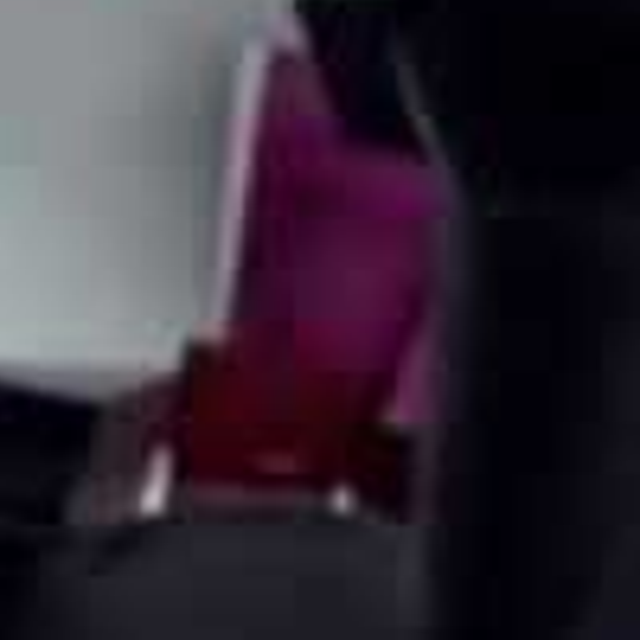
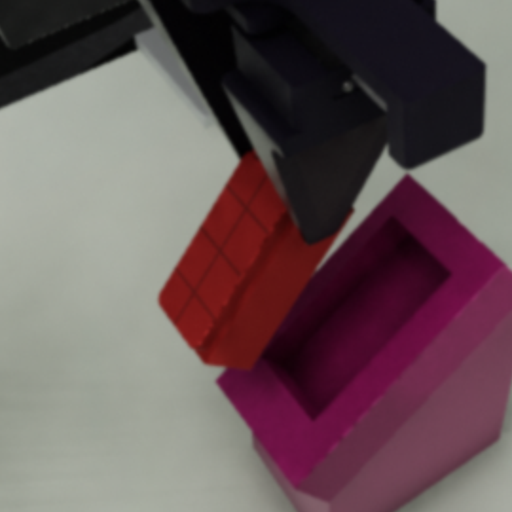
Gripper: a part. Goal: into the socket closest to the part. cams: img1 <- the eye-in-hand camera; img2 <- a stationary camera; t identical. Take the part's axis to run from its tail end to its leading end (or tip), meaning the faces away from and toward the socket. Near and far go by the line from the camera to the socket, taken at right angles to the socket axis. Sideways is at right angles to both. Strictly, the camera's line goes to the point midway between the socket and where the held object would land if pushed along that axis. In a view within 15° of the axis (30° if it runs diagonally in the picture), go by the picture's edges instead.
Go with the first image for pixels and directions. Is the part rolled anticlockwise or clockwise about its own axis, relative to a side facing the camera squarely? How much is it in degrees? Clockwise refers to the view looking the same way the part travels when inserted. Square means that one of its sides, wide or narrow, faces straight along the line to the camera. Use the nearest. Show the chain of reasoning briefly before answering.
Across its leading end, its midline runs from [178, 406] to [335, 433]
Square to the camera, that would run from [178, 407] to [336, 432]
So it's rolled about 2° clockwise
Answer: clockwise, 2 deg
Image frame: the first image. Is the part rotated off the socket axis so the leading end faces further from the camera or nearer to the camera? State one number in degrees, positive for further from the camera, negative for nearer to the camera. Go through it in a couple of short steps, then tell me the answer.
If it were straight, the part would be seen about 53° from end-on
It's seen about 68° from end-on
Its tail end leans 68 - 53 = 15° further from the camera, so its leading end points nearer to the camera
Answer: -15
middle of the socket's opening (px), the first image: [342, 313]
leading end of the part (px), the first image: [257, 420]
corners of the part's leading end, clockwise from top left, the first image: [184, 335], [367, 368], [312, 483], [174, 459]
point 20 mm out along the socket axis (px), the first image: [335, 384]
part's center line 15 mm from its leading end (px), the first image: [246, 491]
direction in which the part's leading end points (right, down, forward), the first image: [0.13, -0.92, 0.38]
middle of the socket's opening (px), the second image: [353, 316]
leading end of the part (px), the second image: [275, 262]
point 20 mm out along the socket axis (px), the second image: [321, 296]
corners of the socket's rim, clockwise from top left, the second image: [392, 214], [451, 273], [312, 422], [260, 356]
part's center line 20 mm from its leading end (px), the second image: [229, 252]
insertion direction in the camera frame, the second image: [0.50, 0.37, 0.78]
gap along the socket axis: 31.0 mm
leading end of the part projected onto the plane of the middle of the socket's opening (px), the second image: [325, 295]
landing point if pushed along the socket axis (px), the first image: [275, 307]
